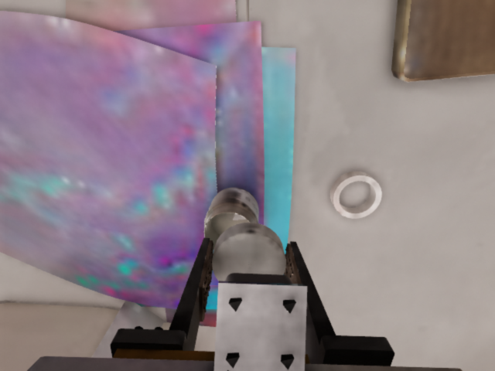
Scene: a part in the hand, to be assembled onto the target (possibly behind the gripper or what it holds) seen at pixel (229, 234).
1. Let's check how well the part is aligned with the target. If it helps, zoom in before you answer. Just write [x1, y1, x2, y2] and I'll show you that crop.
[170, 140, 350, 320]
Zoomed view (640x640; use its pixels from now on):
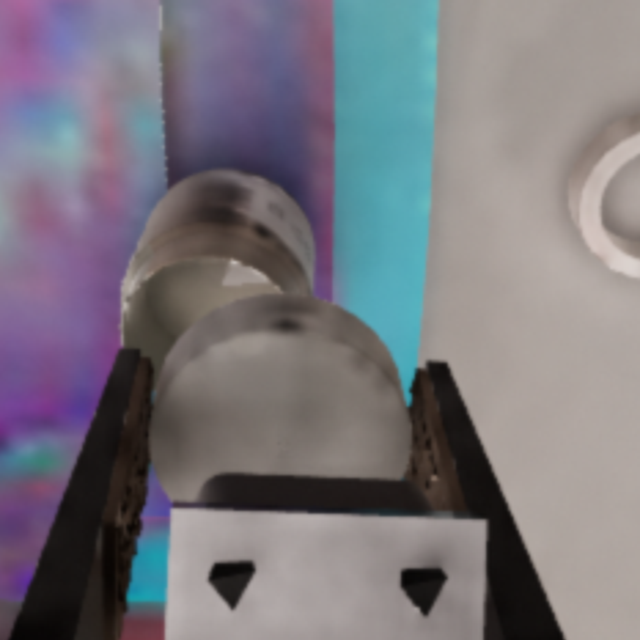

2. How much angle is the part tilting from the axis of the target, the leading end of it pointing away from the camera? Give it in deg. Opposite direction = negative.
2

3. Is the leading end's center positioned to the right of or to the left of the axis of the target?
right

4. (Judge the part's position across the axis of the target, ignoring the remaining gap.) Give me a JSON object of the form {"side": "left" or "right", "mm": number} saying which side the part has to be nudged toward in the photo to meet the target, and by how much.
{"side": "left", "mm": 17.3}

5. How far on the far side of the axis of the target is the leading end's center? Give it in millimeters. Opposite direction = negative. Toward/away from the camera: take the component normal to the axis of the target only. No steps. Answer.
-13.2

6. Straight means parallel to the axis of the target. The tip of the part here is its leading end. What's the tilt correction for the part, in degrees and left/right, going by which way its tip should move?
3° right

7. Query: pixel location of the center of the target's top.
(210, 336)

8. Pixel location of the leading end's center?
(279, 400)

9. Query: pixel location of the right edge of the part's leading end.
(399, 414)

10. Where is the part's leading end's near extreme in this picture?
(297, 291)

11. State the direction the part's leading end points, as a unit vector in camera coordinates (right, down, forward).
[-0.01, -0.34, 0.94]

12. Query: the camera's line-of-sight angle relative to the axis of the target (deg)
32

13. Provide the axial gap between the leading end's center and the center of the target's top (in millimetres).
40.6

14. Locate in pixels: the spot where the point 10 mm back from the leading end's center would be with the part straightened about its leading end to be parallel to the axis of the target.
(277, 431)

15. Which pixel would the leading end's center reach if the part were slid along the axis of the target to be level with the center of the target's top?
(287, 300)
